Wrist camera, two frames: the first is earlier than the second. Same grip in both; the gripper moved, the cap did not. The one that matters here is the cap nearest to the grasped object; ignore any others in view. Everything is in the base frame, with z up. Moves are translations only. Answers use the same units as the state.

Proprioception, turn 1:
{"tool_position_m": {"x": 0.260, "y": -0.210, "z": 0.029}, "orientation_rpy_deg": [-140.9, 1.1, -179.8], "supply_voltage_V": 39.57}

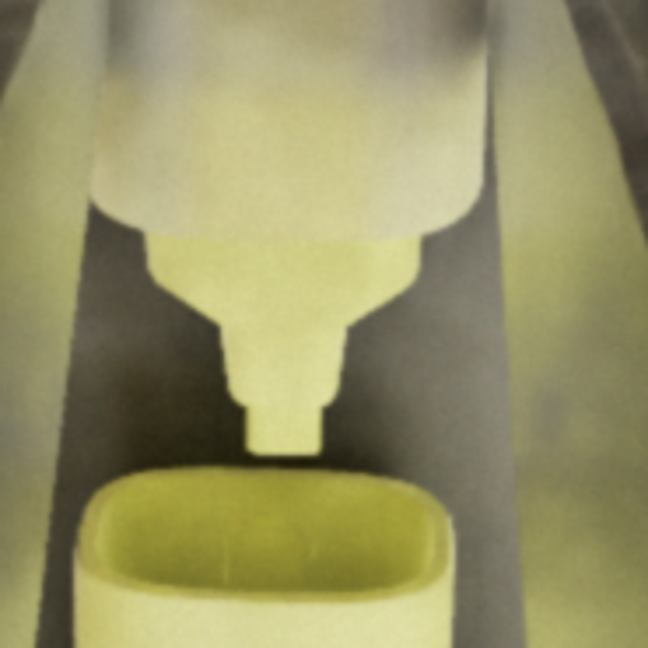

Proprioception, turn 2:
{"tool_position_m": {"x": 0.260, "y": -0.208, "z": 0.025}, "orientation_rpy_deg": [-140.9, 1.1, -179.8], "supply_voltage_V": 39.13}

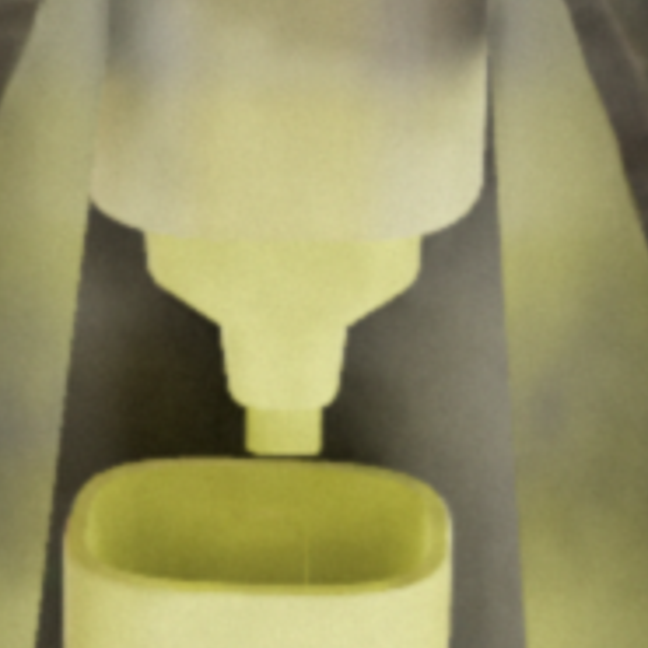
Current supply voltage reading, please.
39.13 V
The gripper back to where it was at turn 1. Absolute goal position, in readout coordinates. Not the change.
{"x": 0.260, "y": -0.210, "z": 0.029}
